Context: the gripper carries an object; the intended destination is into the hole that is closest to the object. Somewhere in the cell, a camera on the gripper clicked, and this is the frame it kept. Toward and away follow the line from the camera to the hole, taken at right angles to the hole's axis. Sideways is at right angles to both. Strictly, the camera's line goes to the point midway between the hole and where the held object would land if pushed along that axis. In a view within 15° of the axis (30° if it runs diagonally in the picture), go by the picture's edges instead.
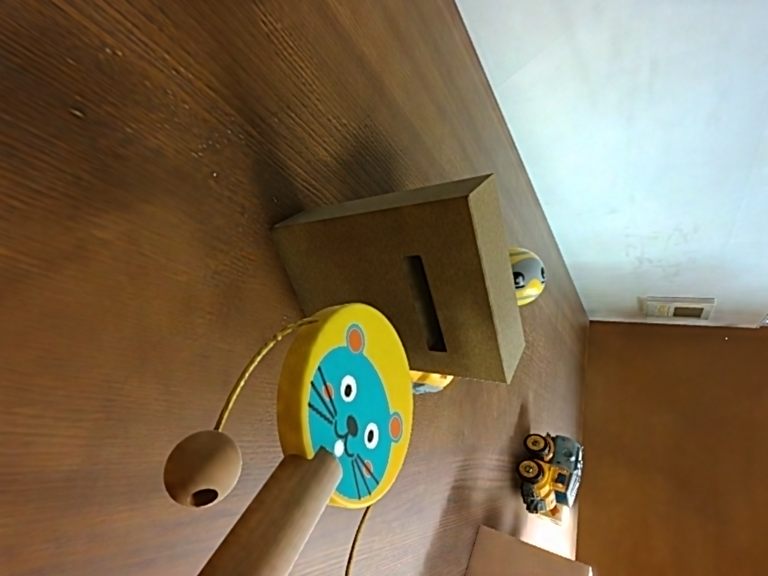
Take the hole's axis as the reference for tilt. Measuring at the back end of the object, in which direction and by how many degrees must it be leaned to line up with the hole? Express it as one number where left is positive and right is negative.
+5°

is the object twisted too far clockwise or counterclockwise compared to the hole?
counterclockwise

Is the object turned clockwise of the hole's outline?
No.

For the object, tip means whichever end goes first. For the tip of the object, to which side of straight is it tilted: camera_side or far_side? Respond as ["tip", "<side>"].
["tip", "far_side"]

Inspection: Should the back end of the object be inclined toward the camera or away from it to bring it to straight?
The back end should be inclined 7° away from the camera.

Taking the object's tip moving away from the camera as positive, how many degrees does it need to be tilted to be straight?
-7°

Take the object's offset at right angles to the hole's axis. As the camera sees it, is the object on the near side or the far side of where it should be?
the near side

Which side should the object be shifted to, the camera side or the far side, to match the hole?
The far side, 3 mm.
